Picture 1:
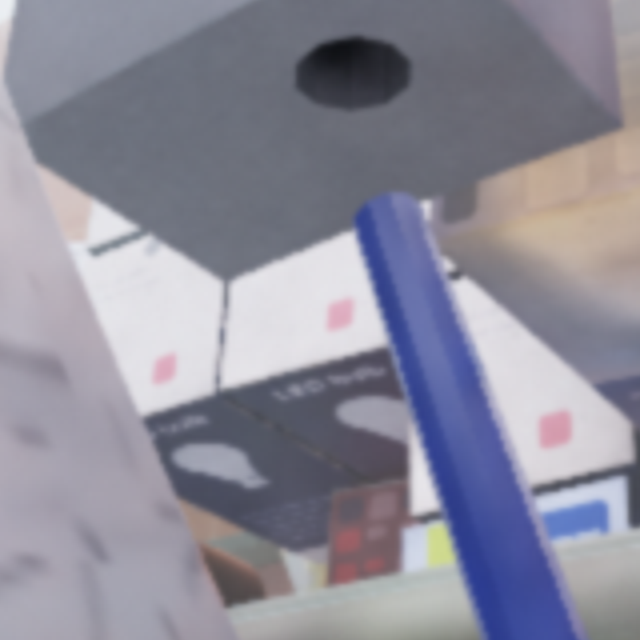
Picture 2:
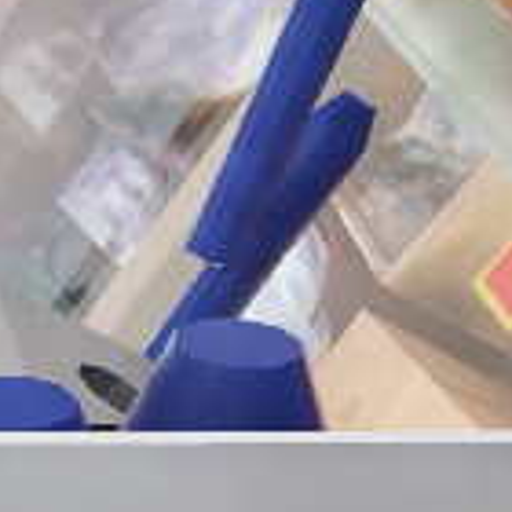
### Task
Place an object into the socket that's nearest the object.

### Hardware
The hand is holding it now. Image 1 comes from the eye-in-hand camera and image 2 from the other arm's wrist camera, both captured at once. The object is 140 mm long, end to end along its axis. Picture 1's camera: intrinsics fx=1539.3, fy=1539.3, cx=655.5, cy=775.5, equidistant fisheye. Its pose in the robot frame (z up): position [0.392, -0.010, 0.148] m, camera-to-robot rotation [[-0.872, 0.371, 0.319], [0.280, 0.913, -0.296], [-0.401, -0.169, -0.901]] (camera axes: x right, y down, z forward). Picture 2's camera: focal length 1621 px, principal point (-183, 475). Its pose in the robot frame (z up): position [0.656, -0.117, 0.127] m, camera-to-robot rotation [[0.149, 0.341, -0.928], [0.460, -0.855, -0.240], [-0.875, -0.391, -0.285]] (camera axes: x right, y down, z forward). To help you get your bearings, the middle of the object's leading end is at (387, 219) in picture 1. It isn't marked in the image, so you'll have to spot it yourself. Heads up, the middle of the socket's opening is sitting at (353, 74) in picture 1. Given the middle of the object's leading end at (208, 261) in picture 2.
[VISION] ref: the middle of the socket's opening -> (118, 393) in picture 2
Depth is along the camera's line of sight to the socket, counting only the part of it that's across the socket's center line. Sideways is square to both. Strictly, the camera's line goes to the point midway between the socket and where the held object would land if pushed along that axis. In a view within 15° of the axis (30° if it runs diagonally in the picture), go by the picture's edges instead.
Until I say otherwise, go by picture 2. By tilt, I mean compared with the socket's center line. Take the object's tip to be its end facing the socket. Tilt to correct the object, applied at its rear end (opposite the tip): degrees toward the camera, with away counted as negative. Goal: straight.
14°
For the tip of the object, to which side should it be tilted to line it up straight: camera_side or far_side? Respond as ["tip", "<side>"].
["tip", "far_side"]
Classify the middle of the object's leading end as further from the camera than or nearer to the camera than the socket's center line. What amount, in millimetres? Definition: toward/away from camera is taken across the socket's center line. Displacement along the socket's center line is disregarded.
4 mm further
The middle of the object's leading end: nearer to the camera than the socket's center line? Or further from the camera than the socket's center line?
further
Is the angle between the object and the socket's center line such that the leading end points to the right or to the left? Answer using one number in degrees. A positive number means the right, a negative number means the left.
+11
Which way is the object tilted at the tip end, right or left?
Right
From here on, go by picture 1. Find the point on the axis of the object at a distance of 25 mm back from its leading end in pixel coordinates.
(444, 383)
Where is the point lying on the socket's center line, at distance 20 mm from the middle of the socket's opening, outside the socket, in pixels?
(352, 212)
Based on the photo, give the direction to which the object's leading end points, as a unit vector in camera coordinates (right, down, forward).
[-0.33, -0.86, 0.38]
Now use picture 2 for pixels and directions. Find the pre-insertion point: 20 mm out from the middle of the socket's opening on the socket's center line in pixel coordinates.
(200, 278)
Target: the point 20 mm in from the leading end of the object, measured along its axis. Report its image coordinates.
(271, 125)
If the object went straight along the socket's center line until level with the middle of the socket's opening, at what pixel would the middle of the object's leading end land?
(120, 384)
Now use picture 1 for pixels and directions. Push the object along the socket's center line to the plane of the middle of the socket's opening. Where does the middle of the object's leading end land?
(386, 69)
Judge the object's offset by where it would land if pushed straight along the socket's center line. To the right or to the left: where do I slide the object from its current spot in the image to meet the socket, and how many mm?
To the left, 4 mm
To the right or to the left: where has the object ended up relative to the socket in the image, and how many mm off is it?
To the right, 4 mm
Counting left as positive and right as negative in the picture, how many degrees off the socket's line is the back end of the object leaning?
-12°
